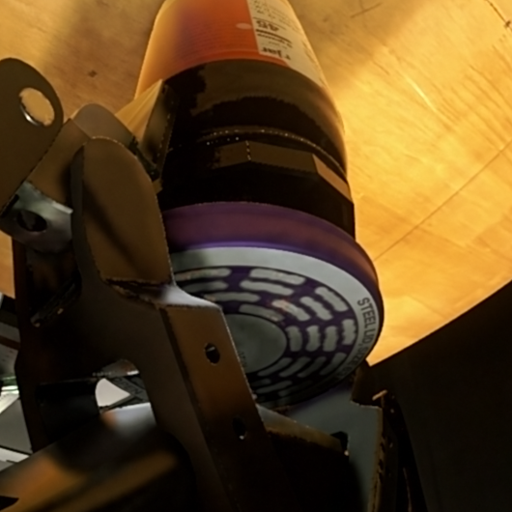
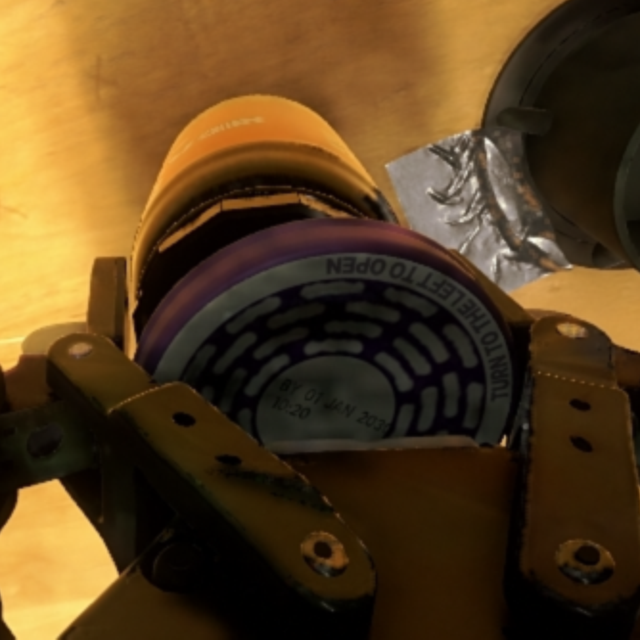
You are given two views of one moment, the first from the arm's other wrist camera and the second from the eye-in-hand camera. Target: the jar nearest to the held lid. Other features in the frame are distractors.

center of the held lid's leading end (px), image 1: (227, 319)
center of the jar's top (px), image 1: (243, 248)
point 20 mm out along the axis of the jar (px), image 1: (249, 316)
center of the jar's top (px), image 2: (272, 337)
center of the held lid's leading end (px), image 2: (314, 387)
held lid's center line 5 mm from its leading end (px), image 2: (321, 404)
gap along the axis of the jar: 22.6 mm
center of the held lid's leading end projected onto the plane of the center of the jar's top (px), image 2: (302, 331)
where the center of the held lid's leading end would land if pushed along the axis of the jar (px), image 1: (223, 240)

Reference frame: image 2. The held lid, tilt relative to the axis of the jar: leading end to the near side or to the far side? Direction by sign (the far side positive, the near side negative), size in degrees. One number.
-6.5

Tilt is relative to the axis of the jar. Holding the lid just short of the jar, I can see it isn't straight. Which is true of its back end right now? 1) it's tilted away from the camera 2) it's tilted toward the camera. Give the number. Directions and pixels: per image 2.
1

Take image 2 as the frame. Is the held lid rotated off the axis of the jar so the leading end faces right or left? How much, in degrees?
7.4° left

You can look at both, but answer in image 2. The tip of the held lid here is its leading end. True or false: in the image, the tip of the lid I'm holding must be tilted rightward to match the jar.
True

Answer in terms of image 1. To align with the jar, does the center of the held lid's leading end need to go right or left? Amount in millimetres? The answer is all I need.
4.9 mm right
